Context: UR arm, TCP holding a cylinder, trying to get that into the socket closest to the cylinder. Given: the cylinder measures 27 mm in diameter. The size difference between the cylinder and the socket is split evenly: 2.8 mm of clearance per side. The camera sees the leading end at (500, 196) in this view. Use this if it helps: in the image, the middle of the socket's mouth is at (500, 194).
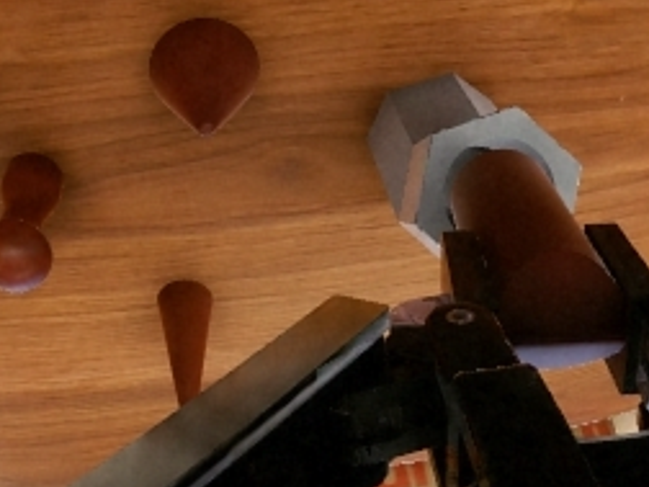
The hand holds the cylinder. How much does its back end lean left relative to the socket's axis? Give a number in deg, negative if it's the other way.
3
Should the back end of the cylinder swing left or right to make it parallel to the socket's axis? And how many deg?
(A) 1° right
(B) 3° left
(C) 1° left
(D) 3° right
D
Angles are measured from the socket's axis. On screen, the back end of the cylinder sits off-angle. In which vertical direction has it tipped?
Down
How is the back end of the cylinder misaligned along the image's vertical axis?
Tilted down
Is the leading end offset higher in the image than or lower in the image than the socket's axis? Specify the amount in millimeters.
lower, 0.8 mm
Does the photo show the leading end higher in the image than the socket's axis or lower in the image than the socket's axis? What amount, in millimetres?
lower, 0.8 mm
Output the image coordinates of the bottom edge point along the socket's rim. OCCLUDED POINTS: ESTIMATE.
(500, 252)
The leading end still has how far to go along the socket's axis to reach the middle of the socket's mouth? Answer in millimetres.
Can't tell exactly from nearly end-on: probably 5 to 28 mm. A look from the side would help.
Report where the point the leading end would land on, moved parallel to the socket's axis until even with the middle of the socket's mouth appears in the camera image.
(491, 197)
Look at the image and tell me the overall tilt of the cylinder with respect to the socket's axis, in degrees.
22°
